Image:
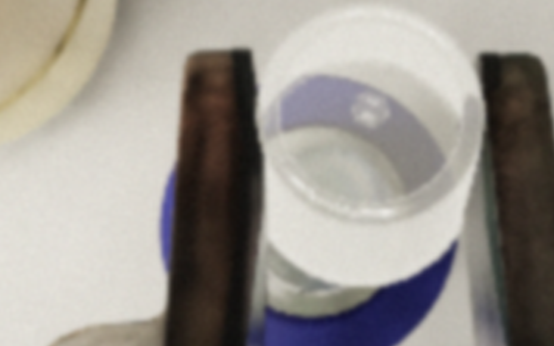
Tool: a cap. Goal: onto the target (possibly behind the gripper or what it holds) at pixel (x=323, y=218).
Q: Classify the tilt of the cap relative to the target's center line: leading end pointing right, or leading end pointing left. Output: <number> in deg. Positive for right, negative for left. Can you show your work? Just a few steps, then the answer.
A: Leading end at (361, 169)
30 mm back along its center line: (369, 115)
If it were straight, that would be at (387, 151)
The difference has a component of 17.0 px left
At about 10.71 px/mm, that's 17.0 / 10.71 = 1.6 mm
Its back end leans asin(1.6 / 30) = 3° that way, so its leading end points right
Answer: 3
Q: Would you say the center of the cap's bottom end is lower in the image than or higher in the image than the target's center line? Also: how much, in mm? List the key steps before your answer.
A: Leading end at (361, 169), target at (323, 218)
Gap along the axis ≈ 3.1 mm
Pushed straight on, it lands at (359, 170)
Its miss has a component of 48.6 px up in the image
Scale that way ≈ 8.33 px/mm
Offset = 48.6 / 8.33 = 5.8 mm
Answer: 5.8 mm higher
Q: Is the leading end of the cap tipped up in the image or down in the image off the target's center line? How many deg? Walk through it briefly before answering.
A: Leading end at (361, 169)
30 mm back along its center line: (369, 115)
If it were straight, that would be at (387, 151)
The difference has a component of 36.2 px up in the image
At about 10.81 px/mm, that's 36.2 / 10.81 = 3.3 mm
Its back end leans asin(3.3 / 30) = 6° that way, so its leading end points down in the image
Answer: 6° down
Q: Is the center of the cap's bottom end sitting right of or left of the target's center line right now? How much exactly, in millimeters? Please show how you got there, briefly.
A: Leading end at (361, 169), target at (323, 218)
Gap along the axis ≈ 3.1 mm
Pushed straight on, it lands at (359, 170)
Its miss has a component of 35.3 px right
Scale that way ≈ 8.17 px/mm
Offset = 35.3 / 8.17 = 4.3 mm
Answer: 4.3 mm right
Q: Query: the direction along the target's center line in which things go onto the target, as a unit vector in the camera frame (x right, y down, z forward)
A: [-0.06, 0.21, 0.98]
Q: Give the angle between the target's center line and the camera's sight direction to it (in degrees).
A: 3
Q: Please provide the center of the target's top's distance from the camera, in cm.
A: 13.3 cm
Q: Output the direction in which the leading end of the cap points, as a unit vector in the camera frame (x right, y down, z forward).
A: [-0.01, 0.32, 0.95]
